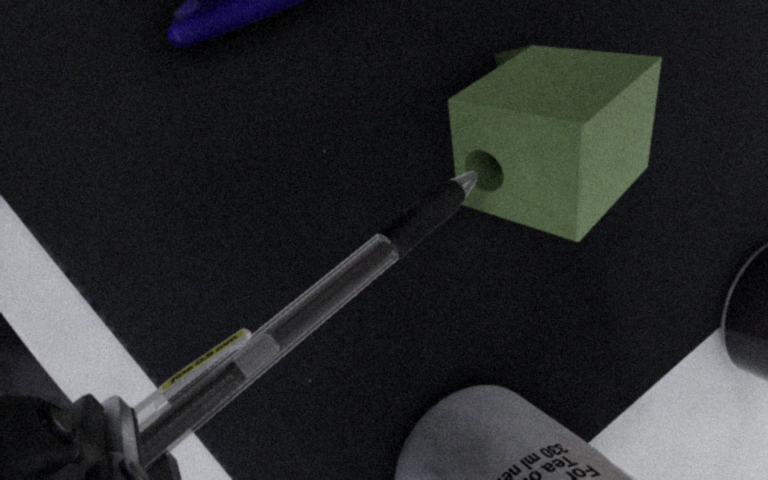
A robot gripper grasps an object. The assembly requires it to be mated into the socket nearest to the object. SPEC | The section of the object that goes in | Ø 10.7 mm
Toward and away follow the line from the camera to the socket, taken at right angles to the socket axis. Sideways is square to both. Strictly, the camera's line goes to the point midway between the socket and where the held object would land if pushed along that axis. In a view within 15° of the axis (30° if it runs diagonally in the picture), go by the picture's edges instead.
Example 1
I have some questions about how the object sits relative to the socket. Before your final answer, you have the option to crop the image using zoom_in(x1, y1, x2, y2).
zoom_in(400, 120, 550, 270)
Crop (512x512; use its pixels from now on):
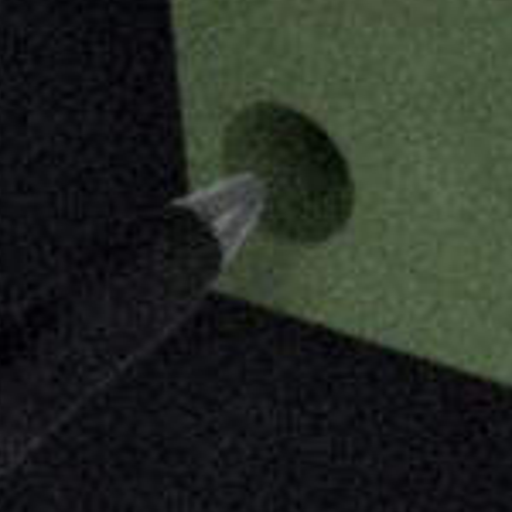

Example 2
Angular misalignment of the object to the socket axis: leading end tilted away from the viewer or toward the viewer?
Toward

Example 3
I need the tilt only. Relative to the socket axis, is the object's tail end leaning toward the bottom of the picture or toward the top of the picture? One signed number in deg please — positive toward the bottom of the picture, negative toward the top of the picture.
1

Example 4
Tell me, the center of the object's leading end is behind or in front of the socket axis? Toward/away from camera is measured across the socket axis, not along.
In front

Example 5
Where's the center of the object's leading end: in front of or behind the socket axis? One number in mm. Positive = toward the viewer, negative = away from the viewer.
3.4

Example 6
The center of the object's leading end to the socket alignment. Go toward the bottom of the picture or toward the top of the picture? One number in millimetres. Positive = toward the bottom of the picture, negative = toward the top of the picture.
0.9

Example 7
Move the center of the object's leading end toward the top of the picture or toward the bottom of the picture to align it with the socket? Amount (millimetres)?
0.9 mm down

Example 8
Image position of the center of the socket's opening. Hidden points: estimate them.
[285, 174]

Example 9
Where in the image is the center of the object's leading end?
[253, 188]

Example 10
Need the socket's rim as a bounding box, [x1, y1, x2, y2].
[221, 103, 352, 243]

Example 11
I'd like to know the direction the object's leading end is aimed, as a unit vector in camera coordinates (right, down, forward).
[0.72, -0.58, 0.39]

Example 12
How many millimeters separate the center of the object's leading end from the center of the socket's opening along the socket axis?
7.8 mm

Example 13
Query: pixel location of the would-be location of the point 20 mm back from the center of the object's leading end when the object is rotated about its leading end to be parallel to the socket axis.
[124, 290]

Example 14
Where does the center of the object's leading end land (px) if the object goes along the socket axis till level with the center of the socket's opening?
[299, 151]
